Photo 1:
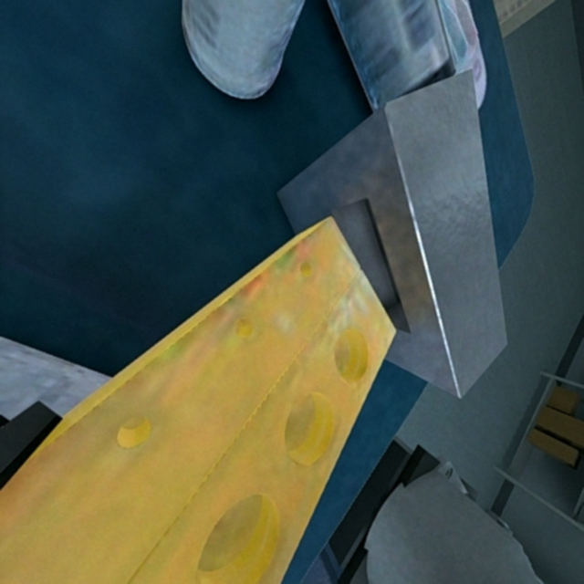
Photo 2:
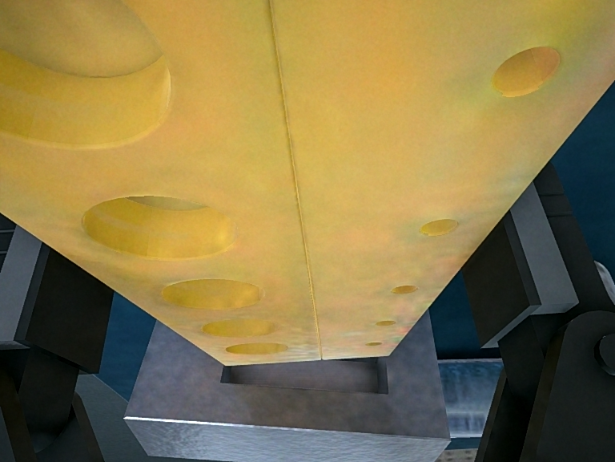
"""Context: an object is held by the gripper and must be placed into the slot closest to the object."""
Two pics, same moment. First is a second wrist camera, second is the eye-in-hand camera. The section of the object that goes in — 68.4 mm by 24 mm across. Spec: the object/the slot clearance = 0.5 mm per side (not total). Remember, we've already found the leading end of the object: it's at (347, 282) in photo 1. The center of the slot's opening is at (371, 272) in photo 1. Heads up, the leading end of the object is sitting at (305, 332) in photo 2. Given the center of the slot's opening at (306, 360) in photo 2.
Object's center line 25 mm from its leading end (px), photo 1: (323, 314)
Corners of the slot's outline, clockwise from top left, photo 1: (330, 210), (367, 197), (411, 334), (373, 320)
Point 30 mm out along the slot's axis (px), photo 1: (326, 305)
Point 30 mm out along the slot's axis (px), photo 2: (309, 322)
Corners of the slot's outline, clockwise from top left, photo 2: (230, 329), (384, 340), (388, 394), (220, 382)
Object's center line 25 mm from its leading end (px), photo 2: (302, 317)
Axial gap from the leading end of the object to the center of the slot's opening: 9.7 mm
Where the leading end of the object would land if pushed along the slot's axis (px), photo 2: (304, 343)
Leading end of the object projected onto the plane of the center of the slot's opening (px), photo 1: (360, 273)
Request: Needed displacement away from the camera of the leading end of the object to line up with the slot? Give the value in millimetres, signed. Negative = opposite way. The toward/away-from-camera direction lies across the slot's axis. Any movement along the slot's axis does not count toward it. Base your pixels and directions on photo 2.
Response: -7.9
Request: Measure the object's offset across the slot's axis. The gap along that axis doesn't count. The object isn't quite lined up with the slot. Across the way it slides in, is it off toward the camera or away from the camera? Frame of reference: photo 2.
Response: away
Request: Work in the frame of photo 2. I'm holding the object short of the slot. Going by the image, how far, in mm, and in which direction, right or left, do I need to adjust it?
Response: 1.2 mm, right
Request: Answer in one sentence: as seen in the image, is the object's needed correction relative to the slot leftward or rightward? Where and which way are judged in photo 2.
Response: Its needed correction is rightward.
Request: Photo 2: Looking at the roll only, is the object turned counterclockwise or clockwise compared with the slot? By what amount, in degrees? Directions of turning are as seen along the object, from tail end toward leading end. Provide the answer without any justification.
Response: 6° counterclockwise
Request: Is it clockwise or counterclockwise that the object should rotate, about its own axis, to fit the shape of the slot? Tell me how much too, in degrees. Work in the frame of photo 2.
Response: 6° clockwise
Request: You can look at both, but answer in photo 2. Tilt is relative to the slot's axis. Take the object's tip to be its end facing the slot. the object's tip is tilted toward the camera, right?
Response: no
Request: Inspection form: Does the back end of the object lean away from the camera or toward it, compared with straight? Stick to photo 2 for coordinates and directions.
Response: The back end leans 19° toward the camera.
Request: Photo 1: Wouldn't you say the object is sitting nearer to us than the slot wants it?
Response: No
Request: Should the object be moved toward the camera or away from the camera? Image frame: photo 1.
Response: toward the camera
